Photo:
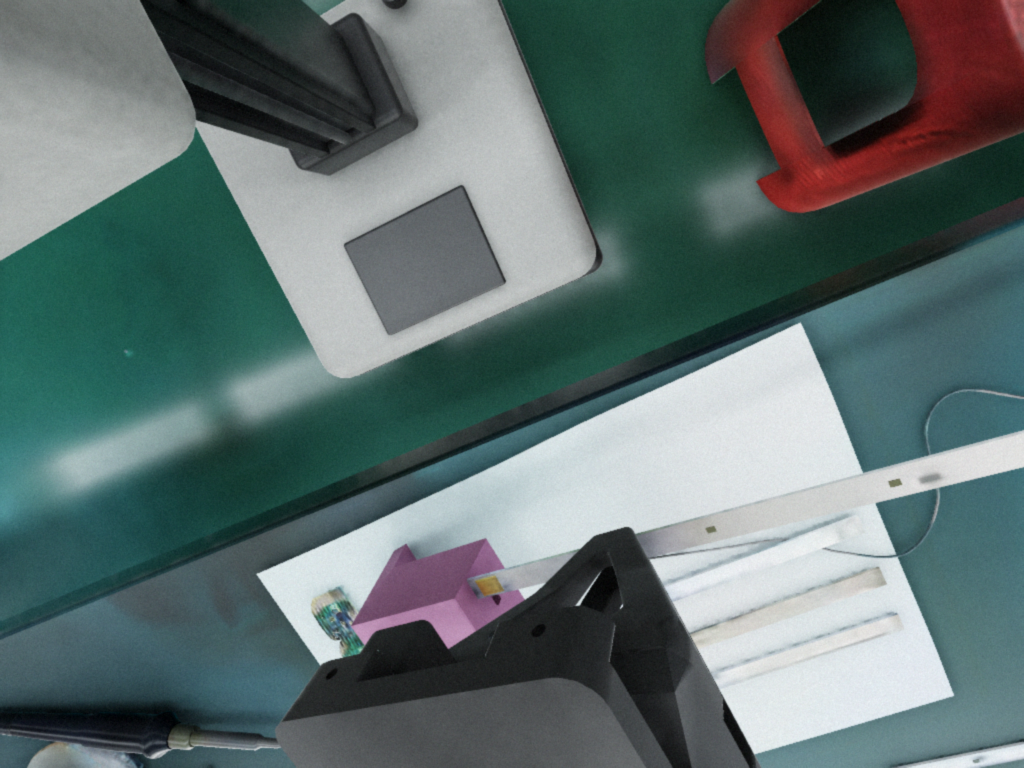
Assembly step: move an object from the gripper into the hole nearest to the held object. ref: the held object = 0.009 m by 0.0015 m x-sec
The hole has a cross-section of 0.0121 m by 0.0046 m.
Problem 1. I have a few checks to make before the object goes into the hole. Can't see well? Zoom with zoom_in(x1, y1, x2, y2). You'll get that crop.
zoom_in(420, 530, 530, 640)
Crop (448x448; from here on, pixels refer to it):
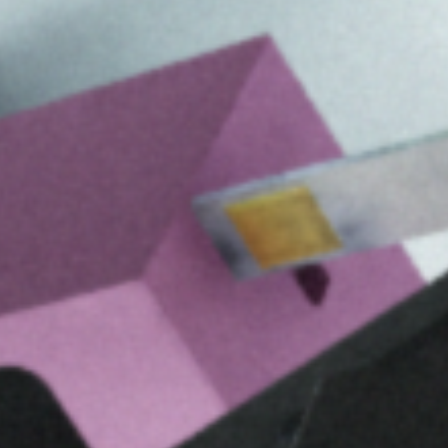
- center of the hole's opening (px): (293, 249)
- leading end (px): (216, 239)
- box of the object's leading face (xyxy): [189, 196, 241, 281]
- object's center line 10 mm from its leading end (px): (301, 217)
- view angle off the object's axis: 54°
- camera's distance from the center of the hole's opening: 23.3 cm
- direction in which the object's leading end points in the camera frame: [-0.82, 0.37, 0.44]
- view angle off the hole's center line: 56°
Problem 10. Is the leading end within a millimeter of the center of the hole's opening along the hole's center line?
yes
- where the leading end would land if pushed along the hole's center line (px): (212, 240)
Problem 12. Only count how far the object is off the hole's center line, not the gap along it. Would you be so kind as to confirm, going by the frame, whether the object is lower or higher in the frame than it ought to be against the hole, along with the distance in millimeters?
Higher, 3 mm
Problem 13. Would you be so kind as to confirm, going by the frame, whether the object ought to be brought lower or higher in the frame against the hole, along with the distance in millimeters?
Lower, 3 mm
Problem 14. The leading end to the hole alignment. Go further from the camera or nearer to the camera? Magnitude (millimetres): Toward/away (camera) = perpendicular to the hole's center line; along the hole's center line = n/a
13 mm further
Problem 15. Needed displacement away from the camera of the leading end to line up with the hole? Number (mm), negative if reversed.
13
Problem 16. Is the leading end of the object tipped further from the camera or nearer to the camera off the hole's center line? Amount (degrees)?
0°
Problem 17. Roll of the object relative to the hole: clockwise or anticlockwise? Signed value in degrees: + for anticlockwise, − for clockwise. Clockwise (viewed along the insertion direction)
-1
